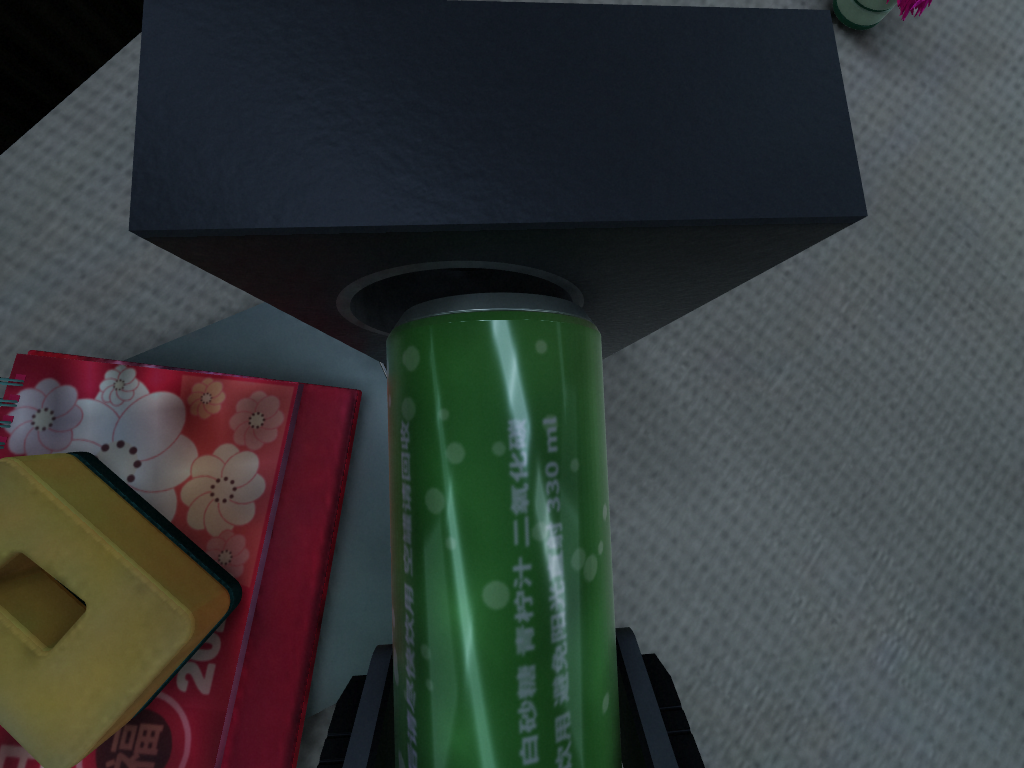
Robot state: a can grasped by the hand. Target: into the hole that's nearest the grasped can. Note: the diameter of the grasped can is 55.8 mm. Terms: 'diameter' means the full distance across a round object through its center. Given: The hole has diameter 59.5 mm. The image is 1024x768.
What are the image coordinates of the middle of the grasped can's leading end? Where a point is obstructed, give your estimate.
[494, 318]
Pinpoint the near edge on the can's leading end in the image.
[498, 289]
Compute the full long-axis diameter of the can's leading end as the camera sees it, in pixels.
187
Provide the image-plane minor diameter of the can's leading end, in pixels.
47
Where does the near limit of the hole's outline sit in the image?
[457, 267]
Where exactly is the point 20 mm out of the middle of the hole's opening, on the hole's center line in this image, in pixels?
[469, 385]
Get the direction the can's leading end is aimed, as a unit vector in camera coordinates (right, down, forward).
[-0.04, -1.00, 0.04]
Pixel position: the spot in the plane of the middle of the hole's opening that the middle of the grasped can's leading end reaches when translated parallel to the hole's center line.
[494, 310]
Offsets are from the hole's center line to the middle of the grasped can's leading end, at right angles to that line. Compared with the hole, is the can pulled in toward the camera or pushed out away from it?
Pulled in
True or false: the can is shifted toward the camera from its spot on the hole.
True
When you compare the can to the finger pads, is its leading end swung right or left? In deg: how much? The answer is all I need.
0.3 deg right
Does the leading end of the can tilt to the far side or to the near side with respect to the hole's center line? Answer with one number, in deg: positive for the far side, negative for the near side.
-3.7
